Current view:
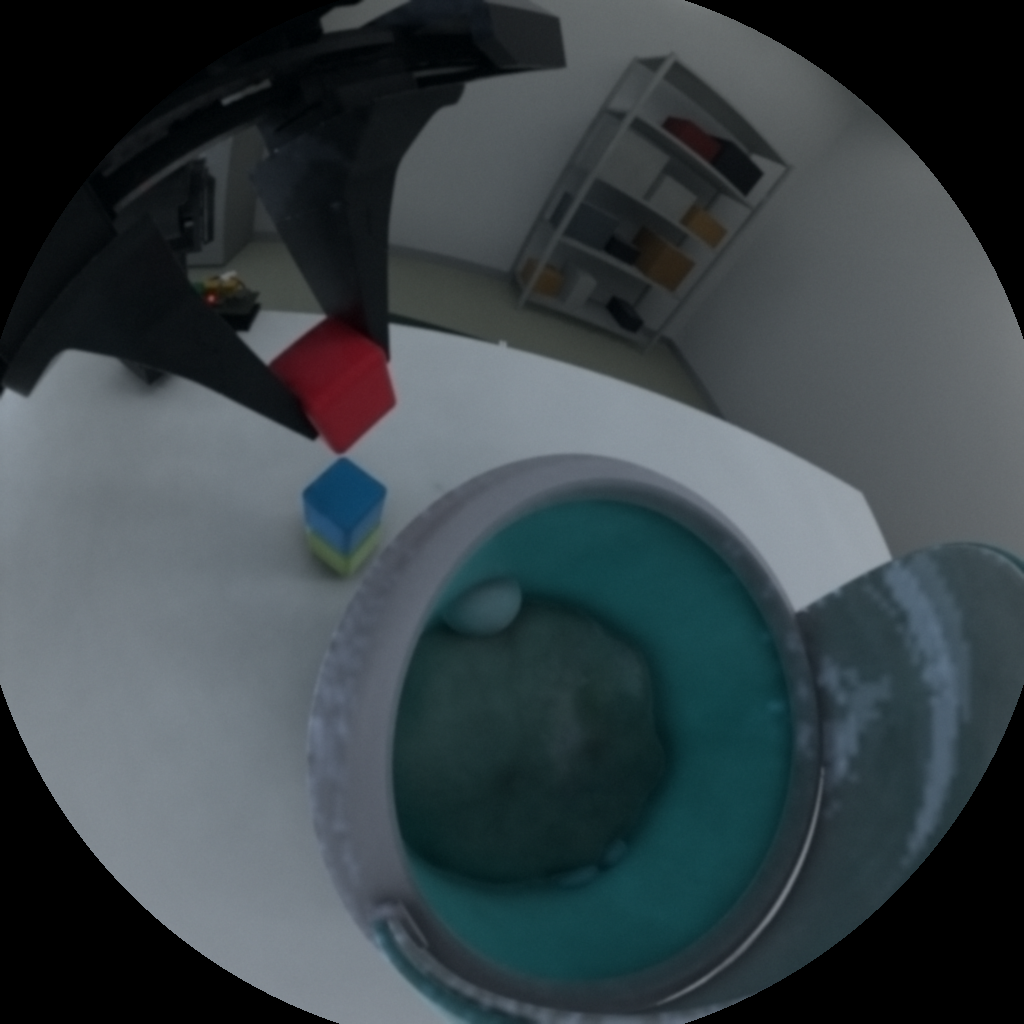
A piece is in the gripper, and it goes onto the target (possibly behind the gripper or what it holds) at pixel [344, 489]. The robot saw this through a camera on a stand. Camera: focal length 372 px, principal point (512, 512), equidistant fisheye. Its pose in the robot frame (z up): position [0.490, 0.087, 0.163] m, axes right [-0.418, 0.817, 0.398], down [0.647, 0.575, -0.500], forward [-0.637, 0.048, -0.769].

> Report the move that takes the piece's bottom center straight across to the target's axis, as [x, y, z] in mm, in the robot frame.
[2.2, 4.4, 0.0]

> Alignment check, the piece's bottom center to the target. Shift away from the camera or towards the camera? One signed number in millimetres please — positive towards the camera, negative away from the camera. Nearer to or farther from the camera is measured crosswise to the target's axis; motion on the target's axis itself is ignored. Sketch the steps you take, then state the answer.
Bottom at (345, 409), target at (344, 489)
Gap along the axis ≈ 38.2 mm
Pushed straight on, it lands at (340, 479)
Its miss has a component of 9.6 px away from the camera
Scale that way ≈ 2.14 px/mm
Offset = 9.6 / 2.14 = 4.5 mm
Answer: +4.5

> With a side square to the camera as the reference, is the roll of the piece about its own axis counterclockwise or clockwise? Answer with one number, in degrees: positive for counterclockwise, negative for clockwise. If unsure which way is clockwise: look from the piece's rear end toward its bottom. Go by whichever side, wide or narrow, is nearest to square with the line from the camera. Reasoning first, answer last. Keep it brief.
Across its bottom, its midline runs from (317, 436) to (374, 384)
Square to the camera, that would run from (312, 428) to (379, 391)
So it's rolled about 17° counterclockwise
Answer: +17

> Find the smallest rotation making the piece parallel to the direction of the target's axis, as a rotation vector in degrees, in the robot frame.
[-8, -21, 0]

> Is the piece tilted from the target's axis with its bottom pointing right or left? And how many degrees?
right, 19°

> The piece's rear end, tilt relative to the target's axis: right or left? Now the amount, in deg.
left, 19°

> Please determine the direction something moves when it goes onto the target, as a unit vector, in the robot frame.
[0.00, 0.00, -1.00]

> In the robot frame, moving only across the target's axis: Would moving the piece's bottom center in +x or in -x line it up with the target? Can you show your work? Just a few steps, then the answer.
Move right ≈ 2.1 mm, along [-0.63, 0.77, 0.00]
Move away from the camera ≈ -4.5 mm, along [-0.77, -0.63, 0.00]
x: 2.1 × -0.63 + -4.5 × -0.77 = 2.1 mm
Answer: +x

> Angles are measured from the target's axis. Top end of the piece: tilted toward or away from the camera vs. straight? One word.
toward

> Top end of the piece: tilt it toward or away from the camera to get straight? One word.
away

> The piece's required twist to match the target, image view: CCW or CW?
CCW

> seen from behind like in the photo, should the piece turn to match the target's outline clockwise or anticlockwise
anticlockwise

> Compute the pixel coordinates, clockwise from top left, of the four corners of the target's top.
(300, 491), (343, 453), (388, 487), (347, 529)

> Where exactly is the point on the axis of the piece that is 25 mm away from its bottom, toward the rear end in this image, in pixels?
(321, 358)

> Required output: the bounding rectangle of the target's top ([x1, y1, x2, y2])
[300, 453, 388, 529]

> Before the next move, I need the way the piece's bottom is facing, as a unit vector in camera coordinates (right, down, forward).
[-0.11, 0.30, 0.95]

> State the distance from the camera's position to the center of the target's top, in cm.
14.8 cm
